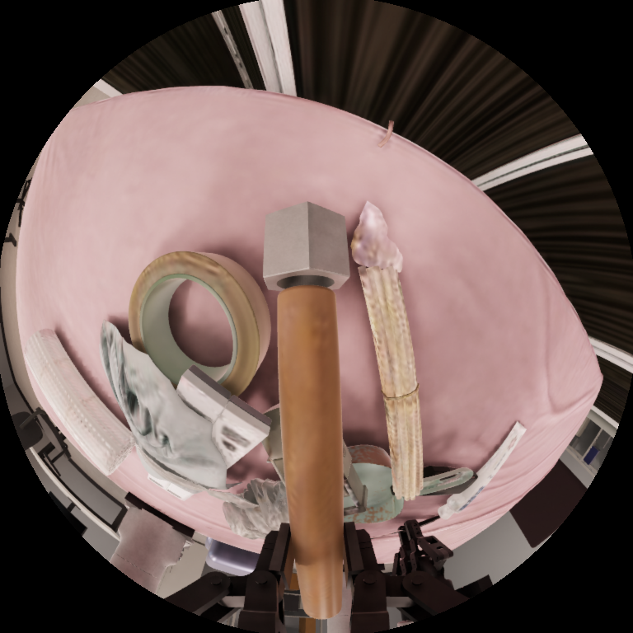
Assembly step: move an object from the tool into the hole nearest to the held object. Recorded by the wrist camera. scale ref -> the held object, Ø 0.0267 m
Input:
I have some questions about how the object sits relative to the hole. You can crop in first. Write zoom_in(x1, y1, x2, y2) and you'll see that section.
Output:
zoom_in(130, 220, 430, 520)
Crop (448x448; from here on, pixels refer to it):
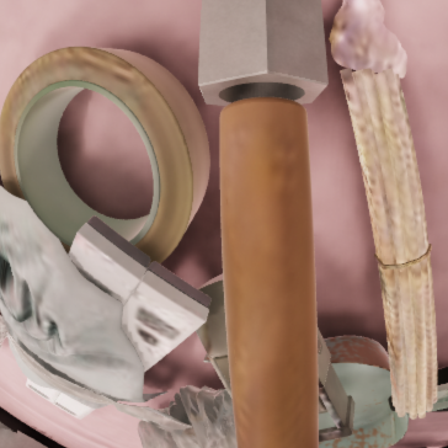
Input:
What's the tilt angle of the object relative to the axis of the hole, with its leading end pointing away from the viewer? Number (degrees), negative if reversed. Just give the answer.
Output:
6
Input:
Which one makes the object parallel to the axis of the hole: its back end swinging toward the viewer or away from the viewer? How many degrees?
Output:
Away, 6°
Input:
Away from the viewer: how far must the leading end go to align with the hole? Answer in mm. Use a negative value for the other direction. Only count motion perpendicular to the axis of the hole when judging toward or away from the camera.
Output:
2.0
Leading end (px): (263, 110)
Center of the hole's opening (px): (261, 95)
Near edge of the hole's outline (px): (261, 82)
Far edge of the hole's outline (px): (262, 105)
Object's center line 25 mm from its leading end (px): (265, 192)
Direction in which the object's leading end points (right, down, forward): [-0.04, -0.97, 0.22]
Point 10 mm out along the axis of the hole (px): (262, 126)
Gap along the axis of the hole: 5.5 mm
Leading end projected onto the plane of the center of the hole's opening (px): (262, 93)
